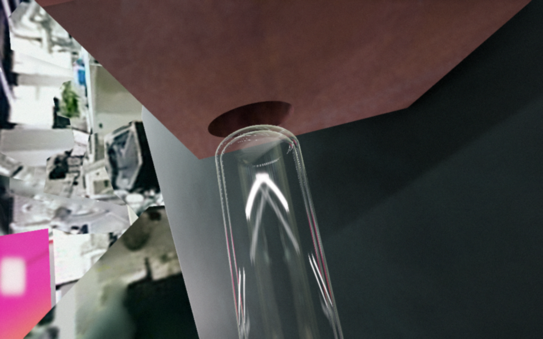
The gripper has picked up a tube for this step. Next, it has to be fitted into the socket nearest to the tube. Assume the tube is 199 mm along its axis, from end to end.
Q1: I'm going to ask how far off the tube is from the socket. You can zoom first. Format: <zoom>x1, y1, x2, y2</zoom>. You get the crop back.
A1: <zoom>100, 39, 400, 339</zoom>
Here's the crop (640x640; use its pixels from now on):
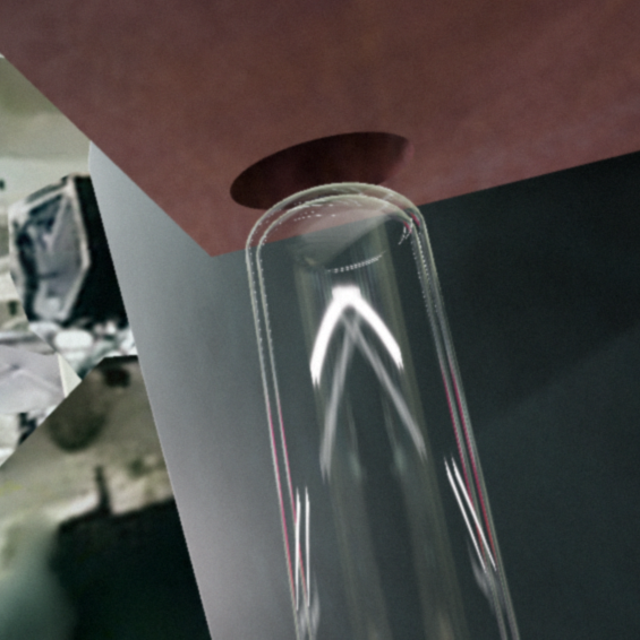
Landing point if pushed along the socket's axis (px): (324, 182)
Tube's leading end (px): (327, 195)
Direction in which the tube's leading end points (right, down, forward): [-0.18, -0.94, 0.28]
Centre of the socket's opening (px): (323, 175)
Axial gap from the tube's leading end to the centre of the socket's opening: 1.6 mm
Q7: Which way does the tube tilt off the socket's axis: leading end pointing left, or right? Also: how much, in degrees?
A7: Right, 4°
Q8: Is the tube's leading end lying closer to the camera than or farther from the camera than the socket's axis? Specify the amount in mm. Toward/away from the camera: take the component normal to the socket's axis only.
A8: Farther, 2.3 mm
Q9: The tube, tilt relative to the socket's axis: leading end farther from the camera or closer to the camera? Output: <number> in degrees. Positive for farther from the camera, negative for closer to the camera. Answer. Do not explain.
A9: 4
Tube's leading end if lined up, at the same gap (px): (326, 187)
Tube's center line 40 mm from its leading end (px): (396, 571)
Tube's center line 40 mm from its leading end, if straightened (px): (423, 557)
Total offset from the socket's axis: 2.3 mm
